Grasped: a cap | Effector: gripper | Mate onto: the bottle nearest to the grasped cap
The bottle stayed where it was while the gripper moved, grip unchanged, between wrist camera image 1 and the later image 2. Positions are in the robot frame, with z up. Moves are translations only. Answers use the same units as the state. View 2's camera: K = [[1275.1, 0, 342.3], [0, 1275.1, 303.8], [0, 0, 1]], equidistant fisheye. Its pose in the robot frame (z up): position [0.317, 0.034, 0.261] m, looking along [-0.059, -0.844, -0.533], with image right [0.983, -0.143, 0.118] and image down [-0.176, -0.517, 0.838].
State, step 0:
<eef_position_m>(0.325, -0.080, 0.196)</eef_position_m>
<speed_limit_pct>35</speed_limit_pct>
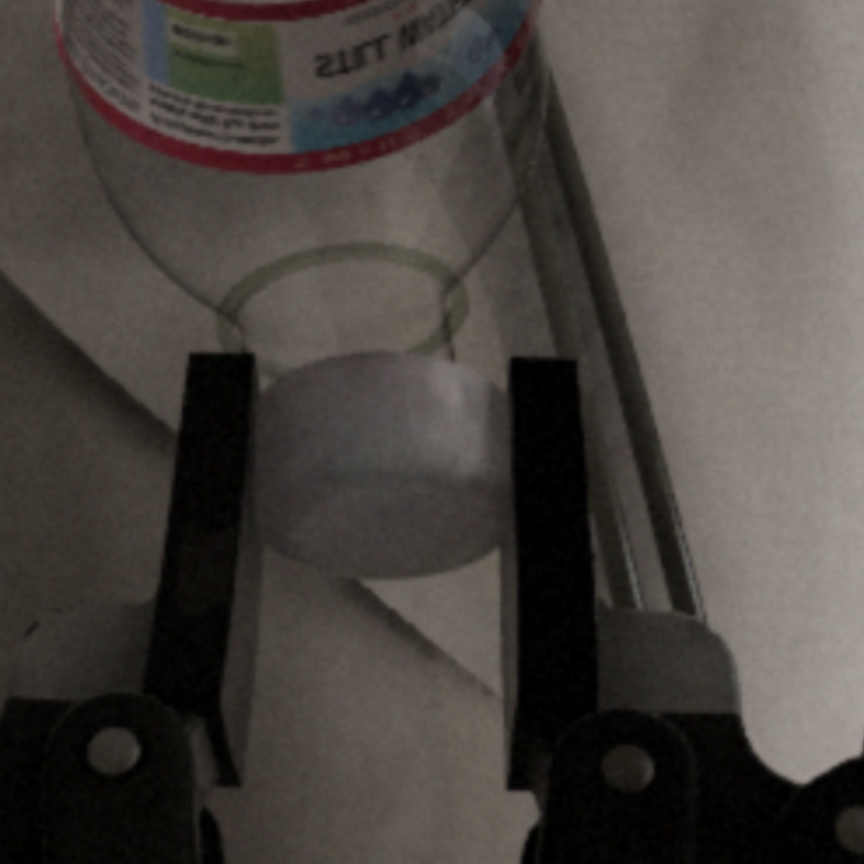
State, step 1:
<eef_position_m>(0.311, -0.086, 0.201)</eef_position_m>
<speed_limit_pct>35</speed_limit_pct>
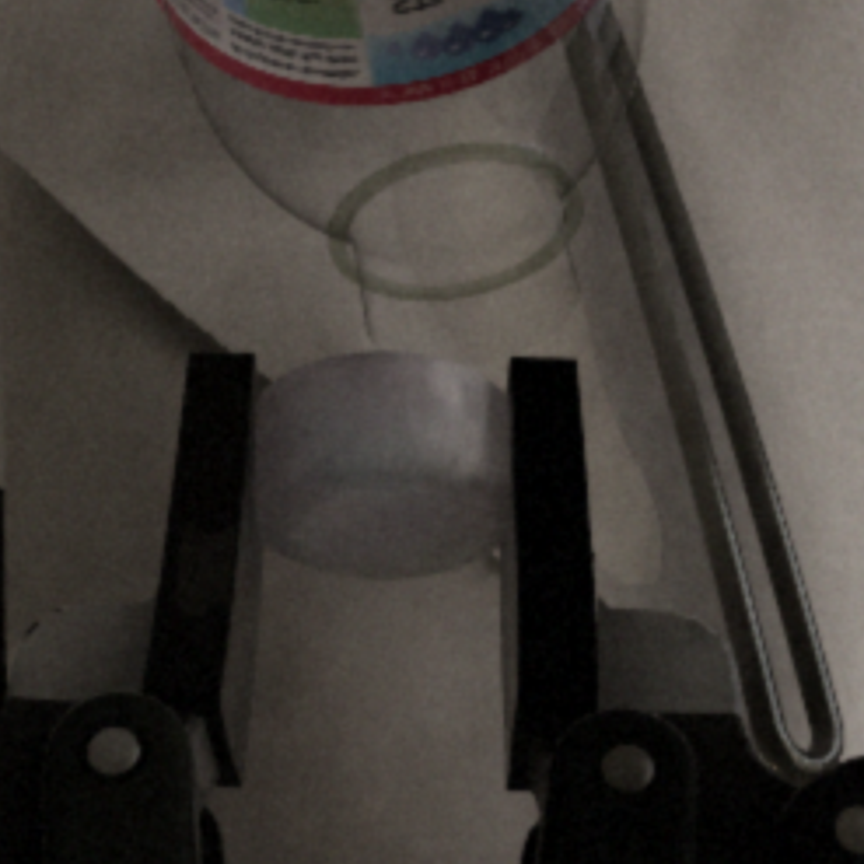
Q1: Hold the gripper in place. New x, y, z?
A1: (0.311, -0.086, 0.201)

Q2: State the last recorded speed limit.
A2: 35%
